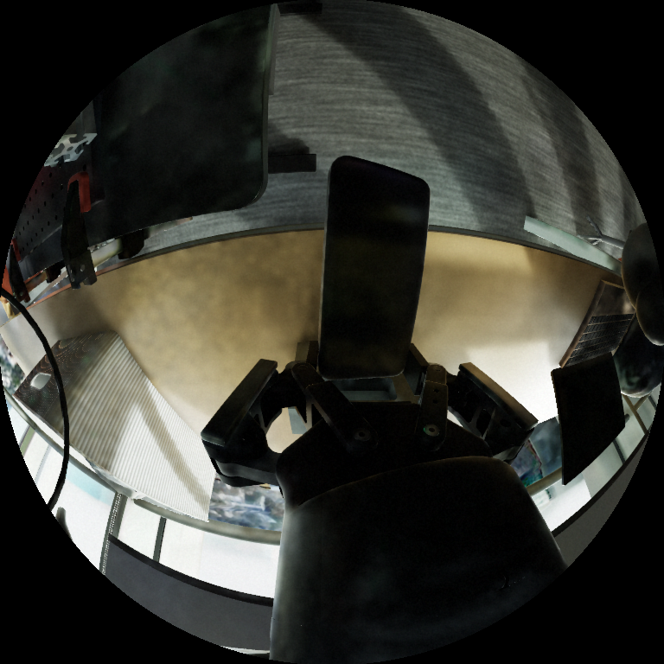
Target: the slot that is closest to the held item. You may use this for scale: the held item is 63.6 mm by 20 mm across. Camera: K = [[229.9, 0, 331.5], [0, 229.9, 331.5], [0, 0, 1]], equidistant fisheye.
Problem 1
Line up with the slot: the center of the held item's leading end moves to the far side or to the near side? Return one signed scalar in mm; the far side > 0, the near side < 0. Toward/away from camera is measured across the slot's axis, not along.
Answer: 0.3
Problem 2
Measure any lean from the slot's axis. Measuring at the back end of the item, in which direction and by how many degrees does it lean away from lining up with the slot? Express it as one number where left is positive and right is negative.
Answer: +2.7°
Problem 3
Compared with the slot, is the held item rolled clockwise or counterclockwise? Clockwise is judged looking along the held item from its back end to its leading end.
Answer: counterclockwise
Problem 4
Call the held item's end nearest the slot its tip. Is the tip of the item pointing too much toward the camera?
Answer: Yes
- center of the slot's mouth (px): (355, 388)
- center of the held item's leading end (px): (359, 372)
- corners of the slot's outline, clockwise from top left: (314, 376), (392, 377), (397, 399), (313, 399)
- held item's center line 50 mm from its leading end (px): (367, 309)
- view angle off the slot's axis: 39.4°
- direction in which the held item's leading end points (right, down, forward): [-0.05, 0.89, 0.44]
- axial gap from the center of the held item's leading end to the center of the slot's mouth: 20.6 mm
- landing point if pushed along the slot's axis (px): (356, 389)
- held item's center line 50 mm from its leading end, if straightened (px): (370, 315)
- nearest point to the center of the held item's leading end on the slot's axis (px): (358, 371)
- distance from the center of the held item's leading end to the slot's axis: 1.0 mm
